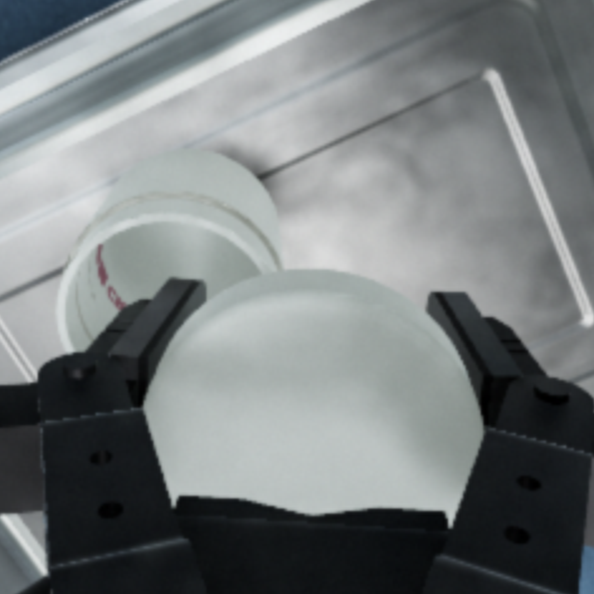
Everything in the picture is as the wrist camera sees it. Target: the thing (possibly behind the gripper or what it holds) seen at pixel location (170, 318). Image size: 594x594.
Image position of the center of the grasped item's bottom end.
(311, 419)

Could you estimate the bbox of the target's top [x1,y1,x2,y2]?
[56, 213, 282, 416]

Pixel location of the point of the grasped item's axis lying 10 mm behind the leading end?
(309, 455)

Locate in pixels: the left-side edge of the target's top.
(55, 312)

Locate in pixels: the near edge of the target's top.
(174, 212)

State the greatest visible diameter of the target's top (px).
227 px

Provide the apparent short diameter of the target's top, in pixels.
202 px

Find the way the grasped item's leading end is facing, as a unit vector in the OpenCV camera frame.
[0.05, -0.23, 0.97]

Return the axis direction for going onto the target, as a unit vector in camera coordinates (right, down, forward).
[-0.03, -0.30, 0.95]

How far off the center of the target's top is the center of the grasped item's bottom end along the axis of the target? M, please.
0.030 m

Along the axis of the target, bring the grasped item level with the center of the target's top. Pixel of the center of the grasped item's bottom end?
(302, 329)

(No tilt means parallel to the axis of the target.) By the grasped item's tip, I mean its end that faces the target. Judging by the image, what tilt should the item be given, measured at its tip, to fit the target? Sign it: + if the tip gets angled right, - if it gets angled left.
-5.0°

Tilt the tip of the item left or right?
Left

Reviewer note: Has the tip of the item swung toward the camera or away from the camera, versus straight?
The tip has swung 3.5° away from the camera.

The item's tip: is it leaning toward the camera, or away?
away
